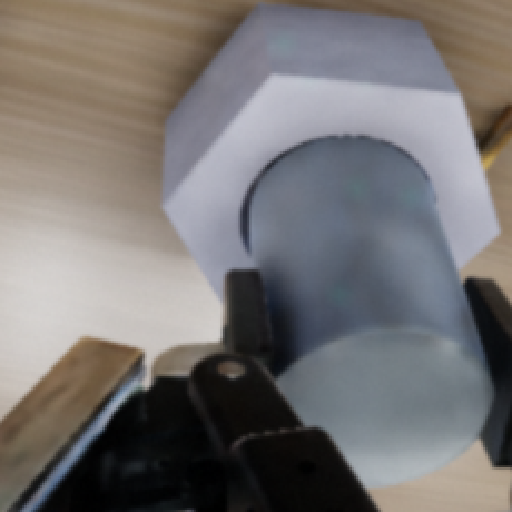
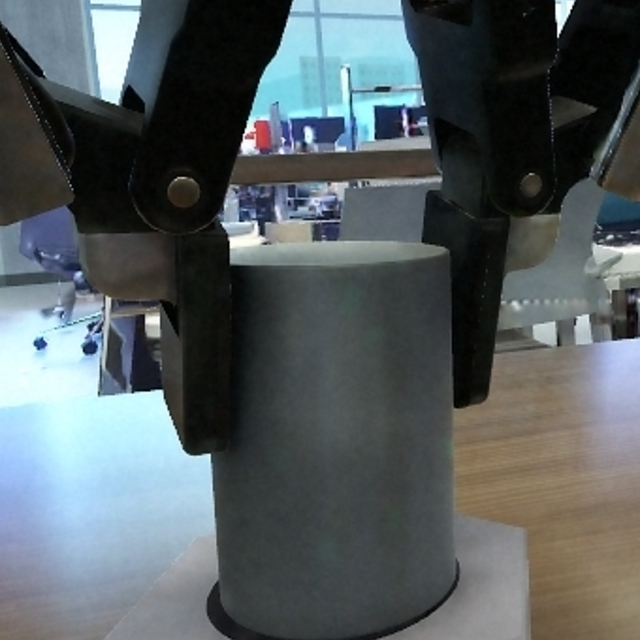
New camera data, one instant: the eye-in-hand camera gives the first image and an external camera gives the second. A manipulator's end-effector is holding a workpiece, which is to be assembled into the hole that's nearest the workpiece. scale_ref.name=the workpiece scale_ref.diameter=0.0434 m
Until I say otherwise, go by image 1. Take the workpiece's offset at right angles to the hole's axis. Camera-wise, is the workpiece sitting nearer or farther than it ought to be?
nearer
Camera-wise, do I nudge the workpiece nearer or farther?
farther
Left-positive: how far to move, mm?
1 mm
